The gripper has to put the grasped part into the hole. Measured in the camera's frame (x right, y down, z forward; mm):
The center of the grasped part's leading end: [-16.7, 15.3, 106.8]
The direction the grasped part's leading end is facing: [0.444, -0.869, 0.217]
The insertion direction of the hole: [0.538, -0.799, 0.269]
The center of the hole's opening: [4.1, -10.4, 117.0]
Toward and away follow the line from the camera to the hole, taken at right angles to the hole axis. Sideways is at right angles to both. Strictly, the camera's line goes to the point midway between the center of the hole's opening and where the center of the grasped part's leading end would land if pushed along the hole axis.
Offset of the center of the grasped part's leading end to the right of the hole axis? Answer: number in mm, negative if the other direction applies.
-2.9

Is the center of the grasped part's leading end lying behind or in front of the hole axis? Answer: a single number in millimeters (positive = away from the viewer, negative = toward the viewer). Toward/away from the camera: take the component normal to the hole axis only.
-0.9

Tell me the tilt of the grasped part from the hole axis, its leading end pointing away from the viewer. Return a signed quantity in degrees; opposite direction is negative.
-3

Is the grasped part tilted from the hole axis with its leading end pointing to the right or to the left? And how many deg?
left, 7 degrees
